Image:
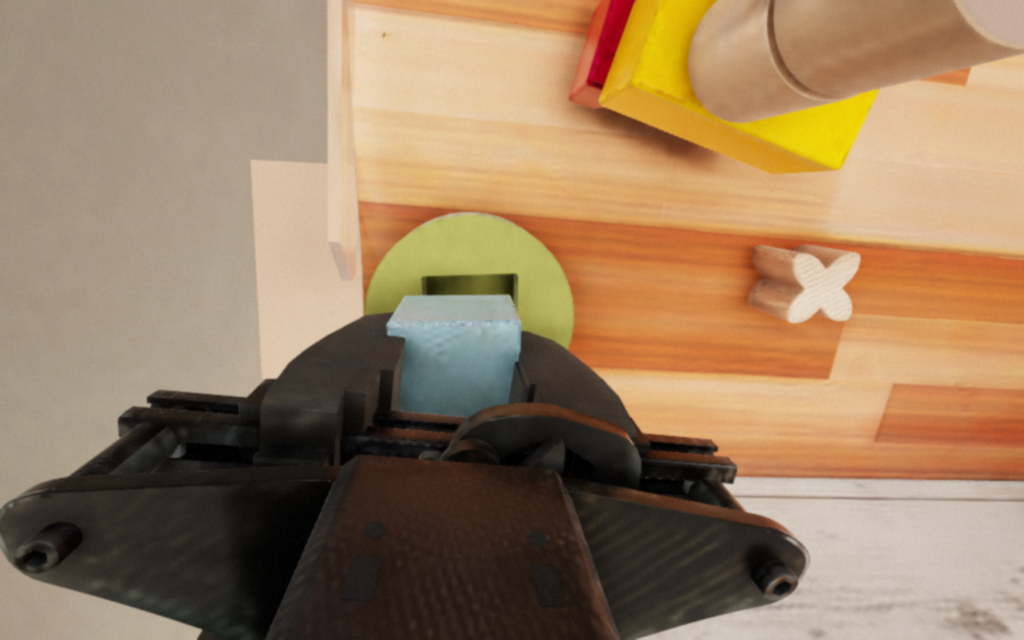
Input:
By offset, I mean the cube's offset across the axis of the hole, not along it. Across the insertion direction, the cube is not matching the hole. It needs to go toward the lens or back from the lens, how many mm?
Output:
Back from the lens, 0.8 mm.

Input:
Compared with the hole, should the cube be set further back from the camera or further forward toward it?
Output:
Further back

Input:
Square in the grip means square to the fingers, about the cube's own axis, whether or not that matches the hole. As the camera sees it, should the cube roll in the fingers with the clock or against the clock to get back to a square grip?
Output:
with the clock

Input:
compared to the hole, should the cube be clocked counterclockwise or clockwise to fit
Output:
counterclockwise

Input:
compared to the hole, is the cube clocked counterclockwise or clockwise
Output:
clockwise

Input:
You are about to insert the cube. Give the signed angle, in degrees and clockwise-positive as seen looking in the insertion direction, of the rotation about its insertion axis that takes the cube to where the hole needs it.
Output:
-2°

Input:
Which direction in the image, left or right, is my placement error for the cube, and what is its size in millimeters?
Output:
Left, 3.8 mm
